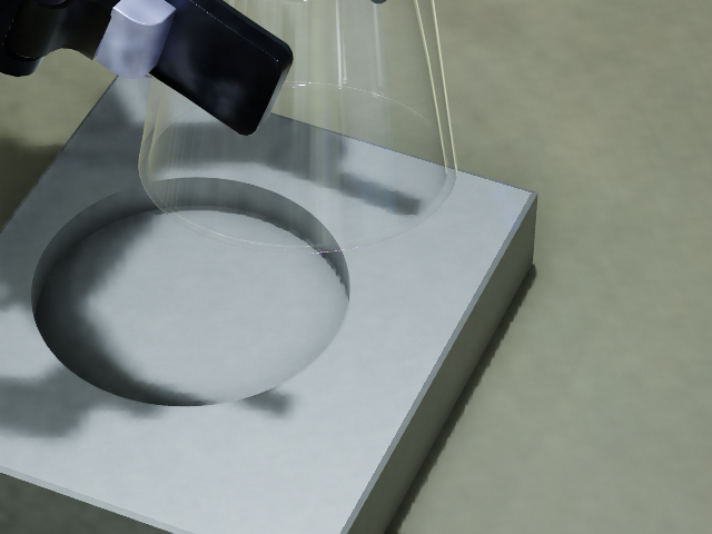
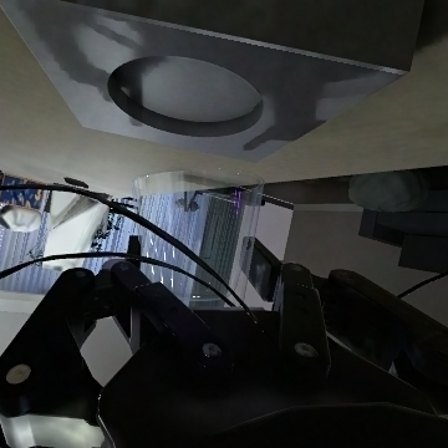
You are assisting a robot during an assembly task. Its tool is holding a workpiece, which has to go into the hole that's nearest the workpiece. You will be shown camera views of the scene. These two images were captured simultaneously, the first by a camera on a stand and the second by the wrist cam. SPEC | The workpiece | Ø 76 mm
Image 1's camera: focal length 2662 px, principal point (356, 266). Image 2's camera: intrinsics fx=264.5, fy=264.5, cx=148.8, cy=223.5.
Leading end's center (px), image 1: (298, 165)
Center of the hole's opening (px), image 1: (190, 287)
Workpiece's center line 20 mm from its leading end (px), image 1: (298, 93)
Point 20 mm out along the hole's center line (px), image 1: (187, 229)
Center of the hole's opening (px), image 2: (182, 107)
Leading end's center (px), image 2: (194, 185)
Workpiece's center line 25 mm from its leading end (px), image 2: (194, 227)
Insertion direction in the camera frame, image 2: [0.21, -0.98, 0.01]
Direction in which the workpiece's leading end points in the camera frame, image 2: [0.02, -1.00, 0.07]
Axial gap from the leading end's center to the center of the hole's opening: 34.3 mm
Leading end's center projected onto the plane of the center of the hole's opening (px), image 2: (206, 129)
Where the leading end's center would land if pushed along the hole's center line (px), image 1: (299, 266)
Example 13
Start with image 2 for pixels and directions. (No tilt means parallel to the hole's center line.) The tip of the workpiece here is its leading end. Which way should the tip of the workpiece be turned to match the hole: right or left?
Right
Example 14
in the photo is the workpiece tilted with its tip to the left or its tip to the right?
left
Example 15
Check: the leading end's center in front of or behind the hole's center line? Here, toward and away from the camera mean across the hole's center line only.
Behind
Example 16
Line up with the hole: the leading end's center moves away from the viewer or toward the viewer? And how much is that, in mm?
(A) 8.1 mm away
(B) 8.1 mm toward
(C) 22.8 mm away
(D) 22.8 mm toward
D
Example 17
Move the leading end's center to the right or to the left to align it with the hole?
Left
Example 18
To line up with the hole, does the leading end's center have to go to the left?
Yes
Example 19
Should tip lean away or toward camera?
toward
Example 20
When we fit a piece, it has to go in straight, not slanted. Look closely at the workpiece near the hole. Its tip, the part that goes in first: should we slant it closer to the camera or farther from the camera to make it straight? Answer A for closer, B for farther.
A
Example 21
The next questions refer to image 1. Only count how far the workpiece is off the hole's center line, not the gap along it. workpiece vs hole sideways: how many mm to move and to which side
27.0 mm, left
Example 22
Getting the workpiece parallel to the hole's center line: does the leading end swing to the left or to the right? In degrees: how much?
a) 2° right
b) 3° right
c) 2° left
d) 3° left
a
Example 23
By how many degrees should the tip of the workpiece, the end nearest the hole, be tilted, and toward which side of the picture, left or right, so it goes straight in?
2° to the right
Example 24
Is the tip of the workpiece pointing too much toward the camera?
Yes
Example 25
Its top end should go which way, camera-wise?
Toward the camera.
